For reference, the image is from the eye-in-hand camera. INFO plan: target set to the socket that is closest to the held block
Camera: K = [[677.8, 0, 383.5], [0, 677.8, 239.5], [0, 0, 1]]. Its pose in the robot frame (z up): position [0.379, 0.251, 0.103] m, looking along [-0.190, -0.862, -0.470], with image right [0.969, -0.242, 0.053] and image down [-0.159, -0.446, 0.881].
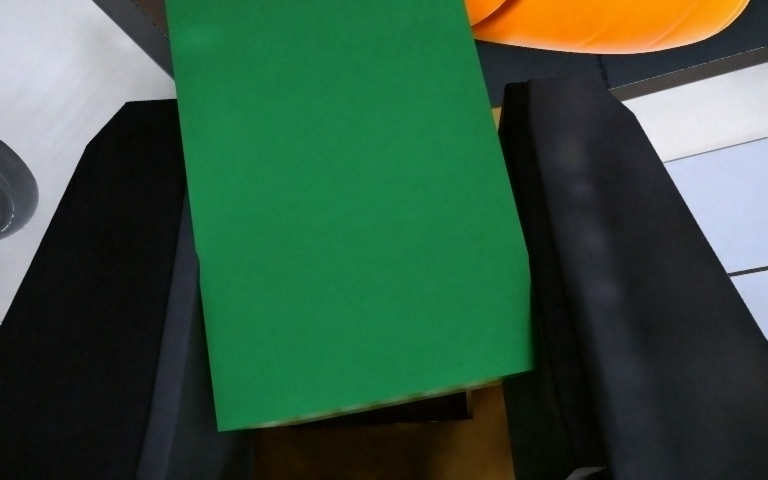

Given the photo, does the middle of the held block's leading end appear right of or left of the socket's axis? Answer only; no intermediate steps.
Right
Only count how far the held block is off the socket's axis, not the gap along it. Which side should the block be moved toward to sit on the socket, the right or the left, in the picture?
left
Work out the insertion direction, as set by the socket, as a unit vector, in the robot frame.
[-0.17, -0.96, -0.23]
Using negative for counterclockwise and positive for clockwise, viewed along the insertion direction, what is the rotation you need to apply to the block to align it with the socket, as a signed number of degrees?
+8°
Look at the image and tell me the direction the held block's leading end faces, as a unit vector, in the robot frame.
[-0.19, -0.95, -0.23]
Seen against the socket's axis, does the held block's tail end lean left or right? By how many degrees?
Right, 1°
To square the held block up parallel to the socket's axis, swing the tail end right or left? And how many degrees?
Left, 1°
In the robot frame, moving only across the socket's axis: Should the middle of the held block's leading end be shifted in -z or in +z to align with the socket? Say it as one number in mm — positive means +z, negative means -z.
-0.1
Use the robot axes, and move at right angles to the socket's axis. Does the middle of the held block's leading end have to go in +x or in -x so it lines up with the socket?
-x
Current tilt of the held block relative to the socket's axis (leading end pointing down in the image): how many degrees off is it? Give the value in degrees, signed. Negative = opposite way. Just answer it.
0
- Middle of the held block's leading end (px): (369, 262)
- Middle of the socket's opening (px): (367, 288)
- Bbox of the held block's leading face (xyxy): [255, 117, 496, 424]
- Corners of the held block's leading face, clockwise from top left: (255, 151), (435, 117), (496, 385), (296, 424)
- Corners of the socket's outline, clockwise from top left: (272, 172), (451, 159), (473, 419), (275, 430)
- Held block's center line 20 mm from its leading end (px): (358, 221)
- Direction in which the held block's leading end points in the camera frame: [0.04, 0.25, 0.97]
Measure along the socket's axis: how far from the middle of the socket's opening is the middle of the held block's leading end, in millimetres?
Unclear from nearly end-on: roughly 9 to 21 mm. A side view would help.
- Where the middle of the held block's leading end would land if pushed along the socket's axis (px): (378, 288)
